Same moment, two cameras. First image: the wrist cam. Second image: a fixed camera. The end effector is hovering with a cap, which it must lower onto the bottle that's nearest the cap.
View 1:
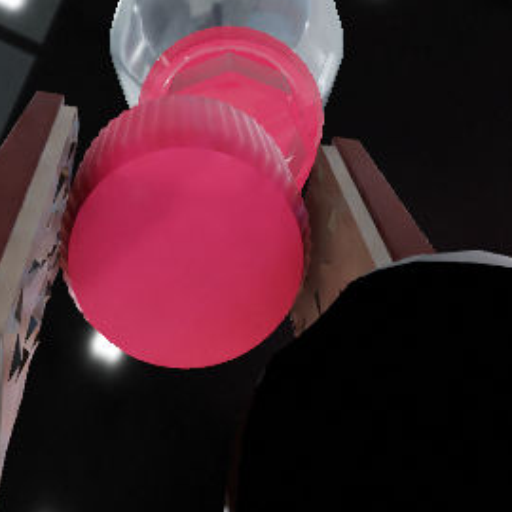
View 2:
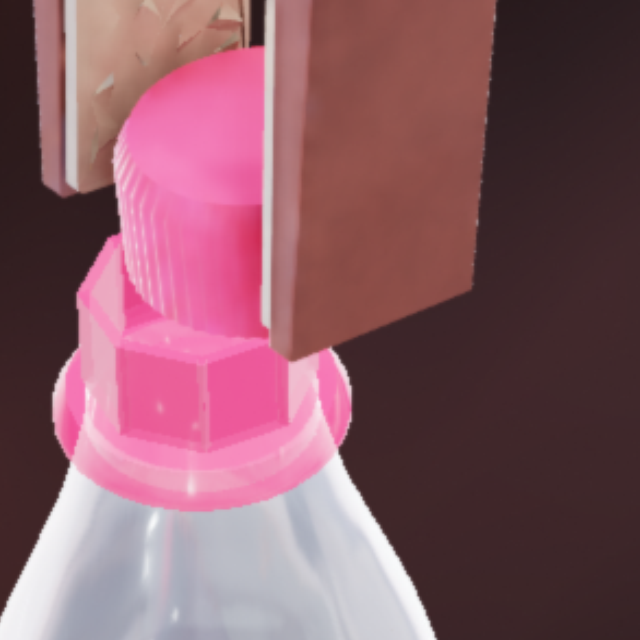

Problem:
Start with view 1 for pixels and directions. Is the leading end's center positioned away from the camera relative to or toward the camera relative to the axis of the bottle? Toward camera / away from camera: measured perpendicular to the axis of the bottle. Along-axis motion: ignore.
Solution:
Away
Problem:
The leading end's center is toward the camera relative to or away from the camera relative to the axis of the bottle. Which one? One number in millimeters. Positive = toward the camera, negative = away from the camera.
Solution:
-4.6
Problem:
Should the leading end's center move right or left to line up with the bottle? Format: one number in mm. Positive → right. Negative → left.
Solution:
6.6
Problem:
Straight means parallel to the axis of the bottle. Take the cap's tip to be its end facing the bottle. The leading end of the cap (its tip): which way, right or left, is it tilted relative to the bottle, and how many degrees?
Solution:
Left, 4°
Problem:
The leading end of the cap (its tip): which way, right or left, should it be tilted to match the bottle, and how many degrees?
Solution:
Right, 4°
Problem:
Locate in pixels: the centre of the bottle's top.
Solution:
x=231, y=153
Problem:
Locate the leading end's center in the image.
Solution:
x=183, y=199
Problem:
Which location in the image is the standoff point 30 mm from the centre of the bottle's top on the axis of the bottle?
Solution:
x=237, y=264
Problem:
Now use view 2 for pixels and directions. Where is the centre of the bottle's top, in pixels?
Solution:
x=196, y=286
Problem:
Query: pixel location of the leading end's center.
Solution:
x=271, y=247
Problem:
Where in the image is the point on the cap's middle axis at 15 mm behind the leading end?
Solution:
x=258, y=132
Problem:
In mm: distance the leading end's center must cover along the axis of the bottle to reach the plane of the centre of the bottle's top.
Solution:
6.4 mm
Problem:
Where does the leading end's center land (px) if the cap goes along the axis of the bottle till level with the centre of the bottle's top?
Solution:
x=272, y=293
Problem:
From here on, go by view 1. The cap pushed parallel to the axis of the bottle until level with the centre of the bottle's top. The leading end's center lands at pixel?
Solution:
x=185, y=180
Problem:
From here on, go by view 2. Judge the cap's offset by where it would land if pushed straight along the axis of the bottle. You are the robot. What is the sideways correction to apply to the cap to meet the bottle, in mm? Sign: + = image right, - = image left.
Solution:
-7.9 mm
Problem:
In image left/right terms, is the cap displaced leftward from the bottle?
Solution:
No
